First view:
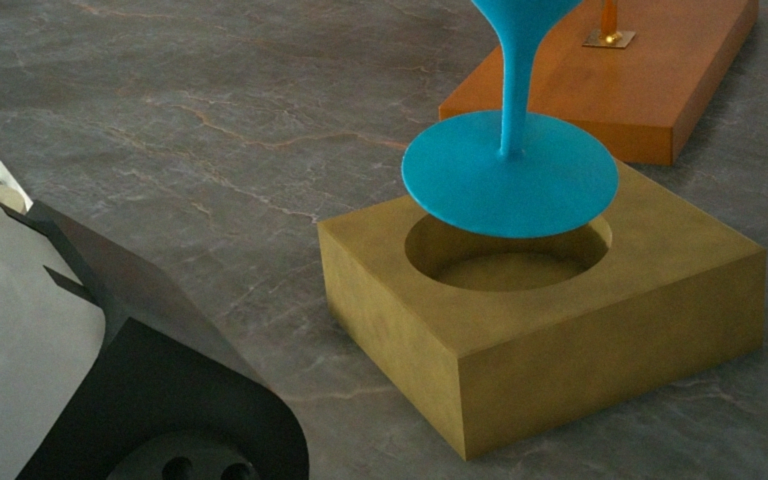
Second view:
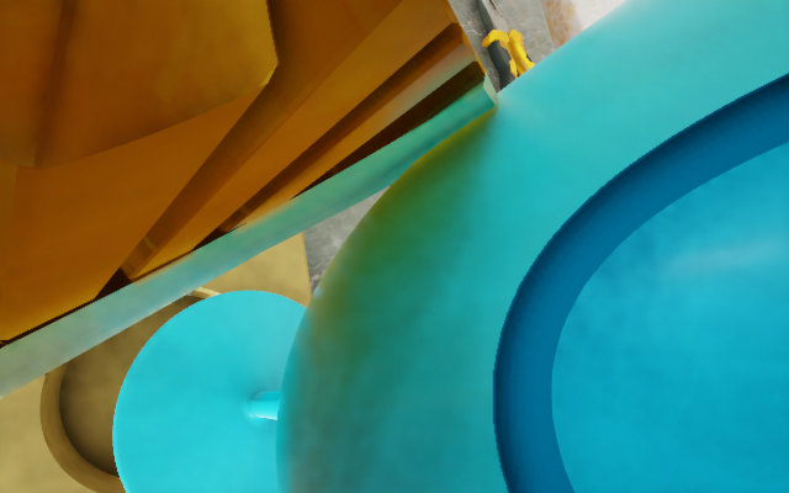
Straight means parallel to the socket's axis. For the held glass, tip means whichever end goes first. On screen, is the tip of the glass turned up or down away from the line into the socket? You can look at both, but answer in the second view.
down
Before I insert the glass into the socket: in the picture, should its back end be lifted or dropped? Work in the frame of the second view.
Dropped
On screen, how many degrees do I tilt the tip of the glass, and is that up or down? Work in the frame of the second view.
3°, up
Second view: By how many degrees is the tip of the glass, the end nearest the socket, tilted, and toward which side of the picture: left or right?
11° to the left
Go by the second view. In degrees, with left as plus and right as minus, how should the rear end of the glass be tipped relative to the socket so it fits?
+11°
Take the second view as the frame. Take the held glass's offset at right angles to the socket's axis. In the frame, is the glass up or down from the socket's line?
It's down from the line in the frame.
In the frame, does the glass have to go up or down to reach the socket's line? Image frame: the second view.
It has to go up in the frame.
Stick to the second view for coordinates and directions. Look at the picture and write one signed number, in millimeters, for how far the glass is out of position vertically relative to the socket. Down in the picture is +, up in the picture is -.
+5.0 mm
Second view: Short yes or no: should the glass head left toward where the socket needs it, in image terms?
Yes
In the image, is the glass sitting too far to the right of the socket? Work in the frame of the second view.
Yes
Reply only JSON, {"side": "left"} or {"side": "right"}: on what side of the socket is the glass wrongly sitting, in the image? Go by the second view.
{"side": "right"}
